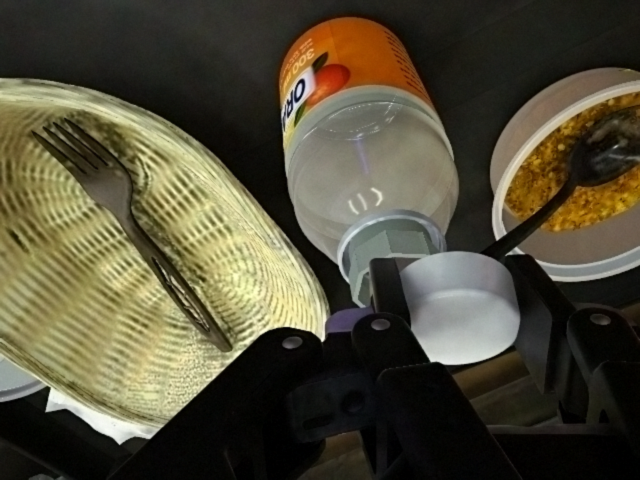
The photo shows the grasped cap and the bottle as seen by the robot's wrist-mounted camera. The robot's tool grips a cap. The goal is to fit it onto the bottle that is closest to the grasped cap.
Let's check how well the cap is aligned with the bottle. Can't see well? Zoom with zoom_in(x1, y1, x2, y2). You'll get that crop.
zoom_in(290, 80, 640, 430)
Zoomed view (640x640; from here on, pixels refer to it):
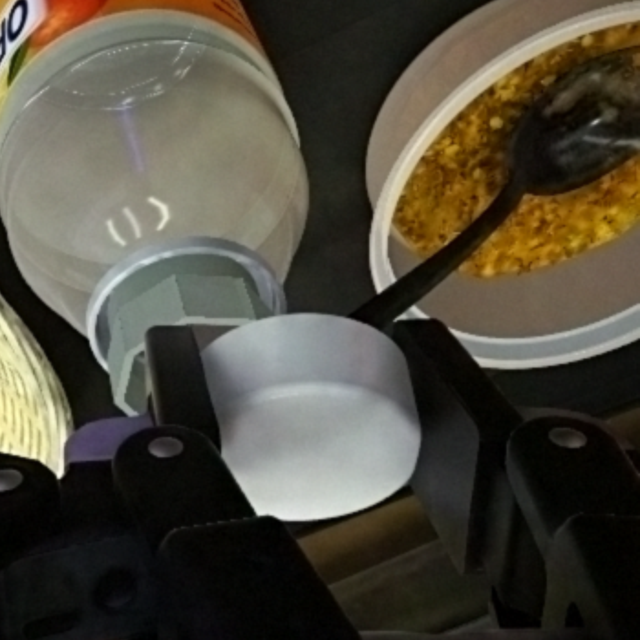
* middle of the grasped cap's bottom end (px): [295, 387]
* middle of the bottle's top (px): [203, 381]
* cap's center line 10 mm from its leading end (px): [301, 440]
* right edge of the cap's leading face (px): [409, 368]
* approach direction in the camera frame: [-0.10, -0.64, 0.77]
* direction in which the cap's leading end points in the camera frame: [0.06, -0.72, 0.69]
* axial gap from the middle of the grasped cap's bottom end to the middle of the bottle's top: 5 mm
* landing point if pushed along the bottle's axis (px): [285, 362]
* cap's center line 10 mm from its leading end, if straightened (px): [313, 434]

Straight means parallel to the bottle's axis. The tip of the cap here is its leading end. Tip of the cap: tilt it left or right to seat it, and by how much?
Left by 11°

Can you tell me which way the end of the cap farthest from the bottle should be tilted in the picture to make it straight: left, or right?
Right

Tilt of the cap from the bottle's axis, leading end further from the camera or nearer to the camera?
nearer

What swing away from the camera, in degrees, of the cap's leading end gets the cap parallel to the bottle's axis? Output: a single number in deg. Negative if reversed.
3
